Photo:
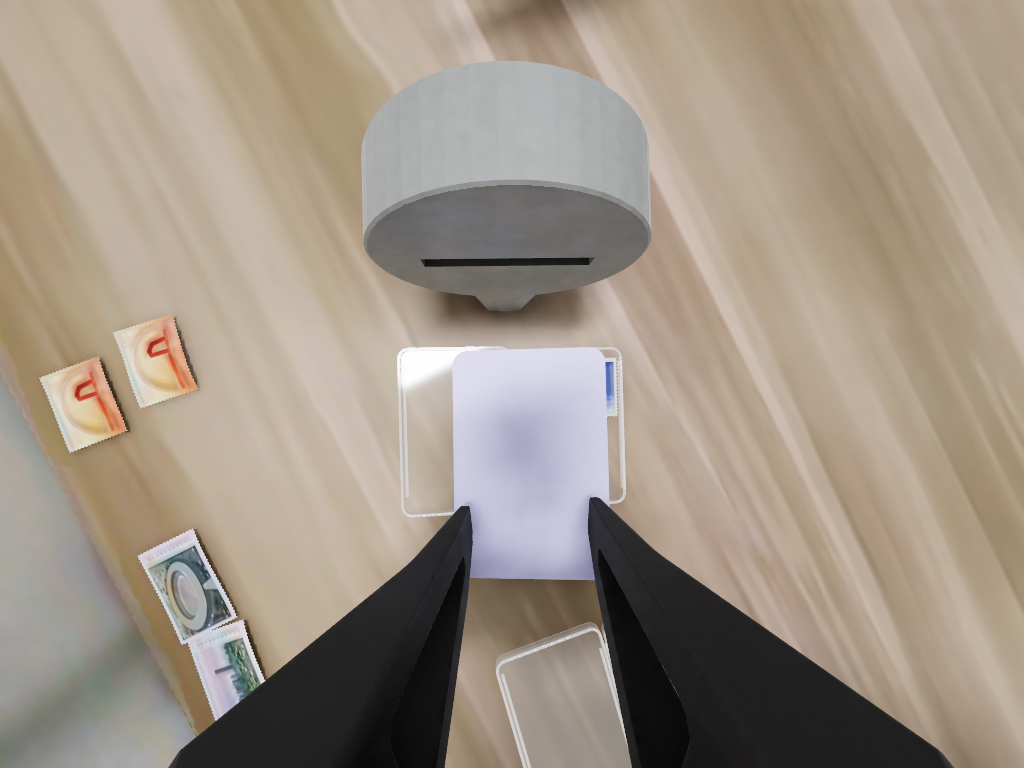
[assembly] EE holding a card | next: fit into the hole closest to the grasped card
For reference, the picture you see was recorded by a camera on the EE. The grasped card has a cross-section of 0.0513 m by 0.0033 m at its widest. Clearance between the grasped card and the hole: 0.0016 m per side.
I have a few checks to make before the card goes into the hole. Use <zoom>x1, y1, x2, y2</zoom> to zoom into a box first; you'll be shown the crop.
<zoom>250, 70, 790, 610</zoom>
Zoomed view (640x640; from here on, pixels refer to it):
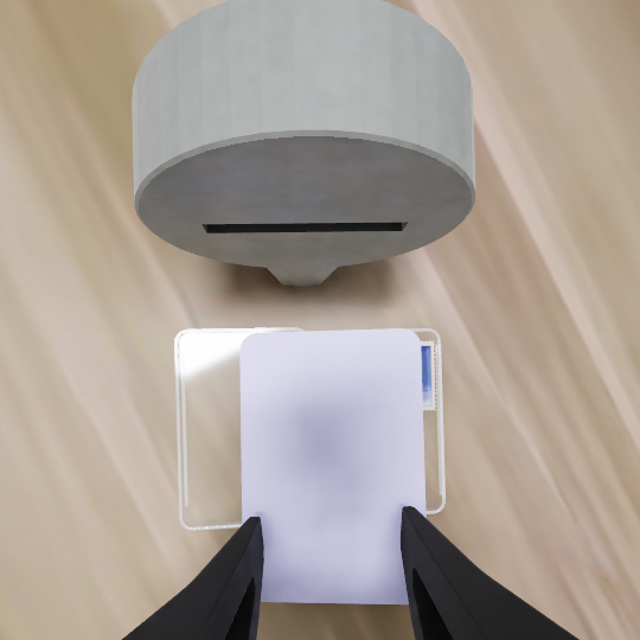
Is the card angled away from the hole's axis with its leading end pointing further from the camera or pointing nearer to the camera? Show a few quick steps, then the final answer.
If it were straight, the card would be seen about 84° from end-on
It's seen about 82° from end-on
Its rear end leans 84 - 82 = 2° nearer to the camera, so its leading end points further from the camera
=> further
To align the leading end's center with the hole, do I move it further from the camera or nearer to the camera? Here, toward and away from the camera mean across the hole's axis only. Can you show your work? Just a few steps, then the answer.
Leading end at [328, 331], hole at [305, 227]
Gap along the axis ≈ 27.6 mm
Pushed straight in, it lands at [326, 235]
Its miss has a component of 8.6 px further from the camera
Scale that way ≈ 1.27 px/mm
Offset = 8.6 / 1.27 = 6.8 mm
=> nearer
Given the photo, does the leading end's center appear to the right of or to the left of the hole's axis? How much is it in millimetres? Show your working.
Leading end at [328, 331], hole at [305, 227]
Gap along the axis ≈ 27.6 mm
Pushed straight in, it lands at [326, 235]
Its miss has a component of 20.2 px to the right
Scale that way ≈ 3.57 px/mm
Offset = 20.2 / 3.57 = 5.7 mm
=> 5.7 mm right
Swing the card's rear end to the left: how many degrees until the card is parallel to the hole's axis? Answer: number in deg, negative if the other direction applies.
0
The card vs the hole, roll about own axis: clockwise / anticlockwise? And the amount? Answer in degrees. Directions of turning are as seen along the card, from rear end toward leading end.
6 degrees anticlockwise
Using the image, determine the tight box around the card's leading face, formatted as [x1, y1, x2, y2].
[245, 328, 414, 334]
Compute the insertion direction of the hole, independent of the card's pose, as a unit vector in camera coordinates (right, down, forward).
[-0.03, -1.00, 0.01]
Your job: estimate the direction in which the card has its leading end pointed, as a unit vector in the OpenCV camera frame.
[-0.02, -1.00, 0.04]
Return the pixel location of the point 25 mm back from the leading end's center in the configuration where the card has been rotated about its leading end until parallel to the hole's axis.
[331, 418]
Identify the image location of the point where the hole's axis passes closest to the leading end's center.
[308, 329]
